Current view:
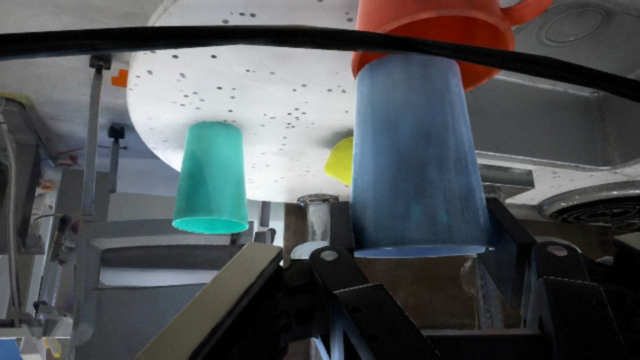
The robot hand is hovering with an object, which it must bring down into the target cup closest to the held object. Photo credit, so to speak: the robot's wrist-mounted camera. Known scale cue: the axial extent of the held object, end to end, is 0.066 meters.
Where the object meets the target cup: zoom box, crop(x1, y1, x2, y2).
crop(220, 0, 570, 350)
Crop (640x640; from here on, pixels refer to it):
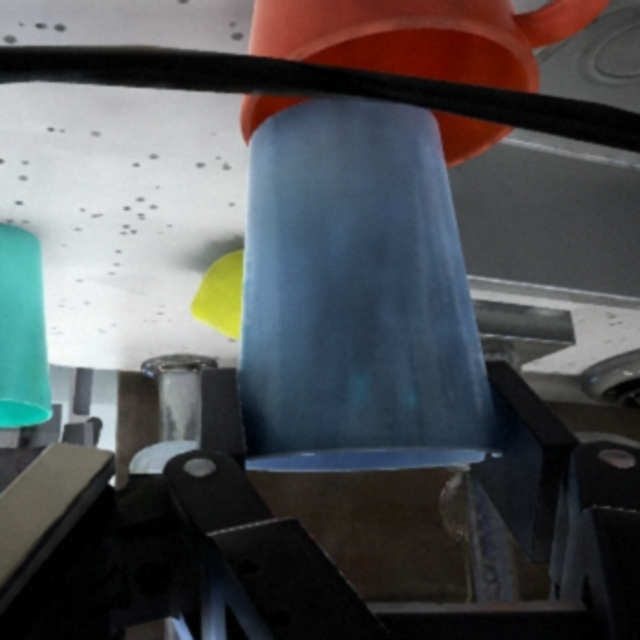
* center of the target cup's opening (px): (385, 117)
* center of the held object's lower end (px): (341, 137)
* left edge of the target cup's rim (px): (252, 137)
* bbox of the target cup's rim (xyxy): [251, 30, 527, 181]
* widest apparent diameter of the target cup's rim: 279 px
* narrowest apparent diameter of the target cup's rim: 144 px
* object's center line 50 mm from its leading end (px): (358, 378)
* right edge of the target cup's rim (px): (527, 95)
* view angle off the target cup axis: 59°
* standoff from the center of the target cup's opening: 2.9 mm
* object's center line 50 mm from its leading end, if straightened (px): (363, 373)
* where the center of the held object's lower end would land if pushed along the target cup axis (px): (340, 124)
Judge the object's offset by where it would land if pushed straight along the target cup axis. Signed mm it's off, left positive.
9.0 mm
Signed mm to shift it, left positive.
-9.0 mm
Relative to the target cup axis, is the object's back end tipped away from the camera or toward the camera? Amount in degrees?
away, 5°
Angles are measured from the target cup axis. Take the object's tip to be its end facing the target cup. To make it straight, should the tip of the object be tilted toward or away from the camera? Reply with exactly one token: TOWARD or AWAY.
AWAY
